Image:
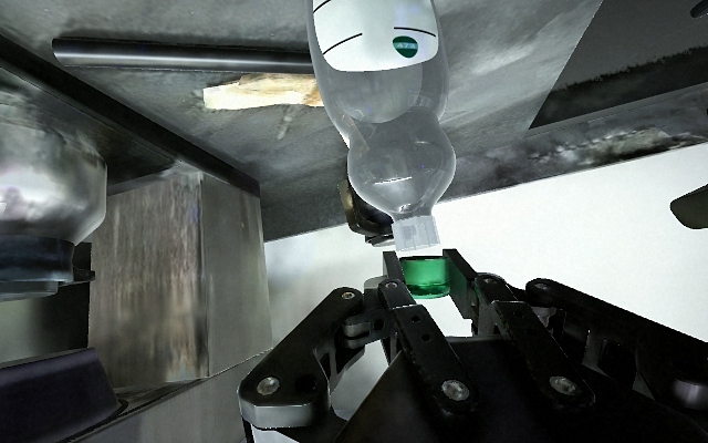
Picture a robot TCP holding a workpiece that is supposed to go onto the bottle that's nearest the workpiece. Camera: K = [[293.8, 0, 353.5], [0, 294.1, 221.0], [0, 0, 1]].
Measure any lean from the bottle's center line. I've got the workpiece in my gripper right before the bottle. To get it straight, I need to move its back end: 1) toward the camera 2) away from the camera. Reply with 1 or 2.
1
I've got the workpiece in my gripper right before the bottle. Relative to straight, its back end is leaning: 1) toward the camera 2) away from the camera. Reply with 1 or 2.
2
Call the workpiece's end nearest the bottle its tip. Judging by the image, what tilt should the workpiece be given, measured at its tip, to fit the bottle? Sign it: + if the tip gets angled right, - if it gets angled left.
-7.8°
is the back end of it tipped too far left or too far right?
left
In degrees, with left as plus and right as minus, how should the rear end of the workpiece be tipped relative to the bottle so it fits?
-7.8°
